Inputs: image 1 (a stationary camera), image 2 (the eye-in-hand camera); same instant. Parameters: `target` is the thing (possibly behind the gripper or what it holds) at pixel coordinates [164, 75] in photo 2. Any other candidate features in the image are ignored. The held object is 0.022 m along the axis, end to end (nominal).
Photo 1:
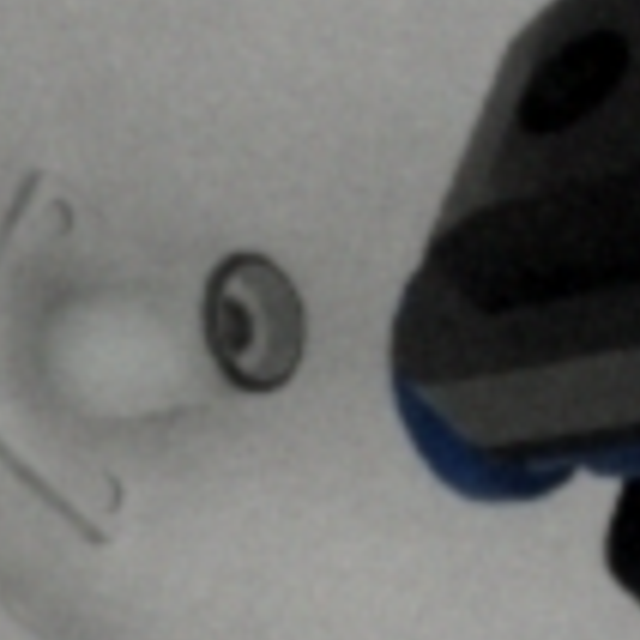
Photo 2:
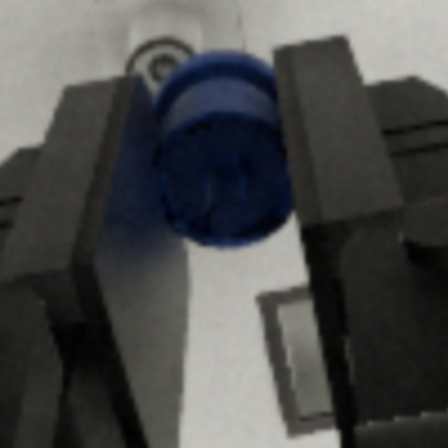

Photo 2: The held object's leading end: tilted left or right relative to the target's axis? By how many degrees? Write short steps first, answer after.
Leading end at x=224, y=117
20 mm back along its center line: x=224, y=209
If it were straight, that would be at x=231, y=205
The difference has a component of 7.2 px left
At about 12.06 px/mm, that's 7.2 / 12.06 = 0.6 mm
Its back end leans asin(0.6 / 20) = 2° that way, so its leading end points right
So: 2 degrees right
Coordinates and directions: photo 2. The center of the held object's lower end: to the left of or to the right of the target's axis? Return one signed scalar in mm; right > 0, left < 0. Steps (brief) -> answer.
Leading end at x=224, y=117, target at x=164, y=75
Gap along the axis ≈ 12.2 mm
Pushed straight on, it lands at x=221, y=76
Its miss has a component of 56.9 px right
Scale that way ≈ 9.29 px/mm
Offset = 56.9 / 9.29 = 6.1 mm
So: 6.1
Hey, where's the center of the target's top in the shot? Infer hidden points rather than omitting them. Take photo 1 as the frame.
x=259, y=321
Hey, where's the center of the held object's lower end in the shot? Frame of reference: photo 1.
x=473, y=375
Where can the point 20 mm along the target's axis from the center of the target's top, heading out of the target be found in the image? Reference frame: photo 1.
x=527, y=271
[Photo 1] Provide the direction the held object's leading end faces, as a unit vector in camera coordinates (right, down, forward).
[-0.63, 0.22, 0.75]
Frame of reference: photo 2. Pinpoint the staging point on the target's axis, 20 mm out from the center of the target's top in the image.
x=160, y=148
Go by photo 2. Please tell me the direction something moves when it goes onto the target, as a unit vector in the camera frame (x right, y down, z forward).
[-0.06, -0.45, 0.89]
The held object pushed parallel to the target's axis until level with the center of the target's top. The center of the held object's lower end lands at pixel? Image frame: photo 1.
x=313, y=400
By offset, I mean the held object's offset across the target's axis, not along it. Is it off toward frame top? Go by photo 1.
No
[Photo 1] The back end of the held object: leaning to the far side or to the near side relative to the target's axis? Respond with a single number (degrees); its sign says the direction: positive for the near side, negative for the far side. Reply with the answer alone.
2
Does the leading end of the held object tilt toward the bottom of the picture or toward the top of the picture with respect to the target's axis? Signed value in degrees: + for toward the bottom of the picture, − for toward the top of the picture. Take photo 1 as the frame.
1
